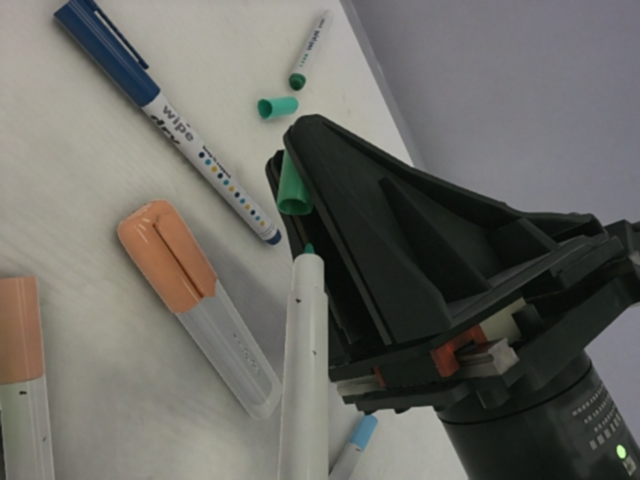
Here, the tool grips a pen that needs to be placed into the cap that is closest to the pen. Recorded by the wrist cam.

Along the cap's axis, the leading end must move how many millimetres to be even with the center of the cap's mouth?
12.3 mm

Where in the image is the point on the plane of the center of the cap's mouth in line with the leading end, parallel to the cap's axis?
(312, 211)

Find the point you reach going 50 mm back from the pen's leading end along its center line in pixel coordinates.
(305, 407)

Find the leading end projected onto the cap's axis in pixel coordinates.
(289, 239)

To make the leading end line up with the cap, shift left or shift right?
Left

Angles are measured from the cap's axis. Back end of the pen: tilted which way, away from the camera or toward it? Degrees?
Toward the camera, 7°

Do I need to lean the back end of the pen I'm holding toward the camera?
No.

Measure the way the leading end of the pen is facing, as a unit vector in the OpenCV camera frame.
[0.01, -0.83, 0.56]

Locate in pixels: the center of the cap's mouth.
(294, 206)

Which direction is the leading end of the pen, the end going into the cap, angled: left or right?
left

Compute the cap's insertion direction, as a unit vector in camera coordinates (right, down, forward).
[0.08, -0.89, 0.45]

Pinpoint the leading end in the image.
(309, 244)

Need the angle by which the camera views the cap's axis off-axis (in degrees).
59°

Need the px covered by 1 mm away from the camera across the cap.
1.6

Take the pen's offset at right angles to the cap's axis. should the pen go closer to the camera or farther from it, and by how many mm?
closer to the camera, 1.6 mm

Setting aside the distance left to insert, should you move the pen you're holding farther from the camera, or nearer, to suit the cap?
Nearer
